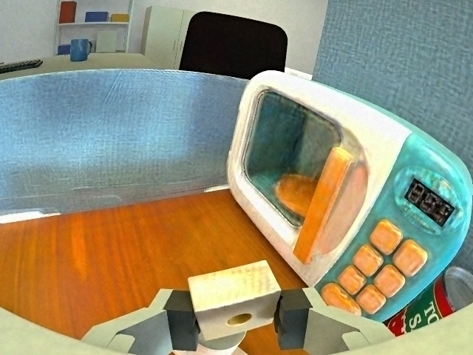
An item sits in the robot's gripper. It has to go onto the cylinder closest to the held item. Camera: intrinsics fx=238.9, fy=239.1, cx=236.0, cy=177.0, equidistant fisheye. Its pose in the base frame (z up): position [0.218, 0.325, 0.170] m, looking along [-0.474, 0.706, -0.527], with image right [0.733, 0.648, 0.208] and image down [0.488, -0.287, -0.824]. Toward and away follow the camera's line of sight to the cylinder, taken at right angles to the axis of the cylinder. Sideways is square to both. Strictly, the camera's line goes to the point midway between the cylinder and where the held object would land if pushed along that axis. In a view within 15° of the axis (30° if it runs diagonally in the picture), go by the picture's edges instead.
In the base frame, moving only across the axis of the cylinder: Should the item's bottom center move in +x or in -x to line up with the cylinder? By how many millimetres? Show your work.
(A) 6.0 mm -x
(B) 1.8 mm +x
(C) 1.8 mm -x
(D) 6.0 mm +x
Move right ≈ -6.2 mm, along [0.94, 0.35, 0.00]
Move away from the camera ≈ 0.4 mm, along [-0.35, 0.94, 0.00]
x: -6.2 × 0.94 + 0.4 × -0.35 = -6.0 mm
So: A

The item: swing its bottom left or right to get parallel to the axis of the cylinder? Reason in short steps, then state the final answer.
Bottom at (234, 318)
20 mm back along its center line: (233, 297)
If it were straight, that would be at (245, 298)
The difference has a component of 11.0 px left
At about 2.74 px/mm, that's 11.0 / 2.74 = 4.0 mm
Its top leans asin(4.0 / 20) = 12° that way, so its bottom points right
So: left

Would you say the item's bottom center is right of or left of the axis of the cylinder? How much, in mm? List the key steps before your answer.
Bottom at (234, 318), cylinder at (217, 322)
Gap along the axis ≈ 12.5 mm
Pushed straight on, it lands at (229, 328)
Its miss has a component of 13.0 px right
Scale that way ≈ 2.12 px/mm
Offset = 13.0 / 2.12 = 6.1 mm
So: right, 6.1 mm

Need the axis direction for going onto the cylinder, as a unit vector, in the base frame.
[0.00, 0.00, -1.00]

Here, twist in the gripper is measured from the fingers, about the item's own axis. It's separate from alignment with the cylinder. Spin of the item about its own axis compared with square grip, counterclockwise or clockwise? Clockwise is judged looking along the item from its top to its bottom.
counterclockwise

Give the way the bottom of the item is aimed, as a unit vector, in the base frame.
[0.16, 0.13, -0.98]

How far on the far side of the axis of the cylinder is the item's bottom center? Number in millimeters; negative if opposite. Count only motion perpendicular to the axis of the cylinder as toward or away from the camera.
-0.4

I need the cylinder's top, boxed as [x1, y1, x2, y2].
[186, 297, 247, 350]

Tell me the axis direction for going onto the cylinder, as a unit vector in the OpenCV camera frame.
[-0.21, 0.82, 0.53]

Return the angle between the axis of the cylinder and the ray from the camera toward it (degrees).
24 deg

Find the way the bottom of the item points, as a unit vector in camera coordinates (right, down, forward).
[0.00, 0.85, 0.53]

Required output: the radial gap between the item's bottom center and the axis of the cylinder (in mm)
6.2 mm
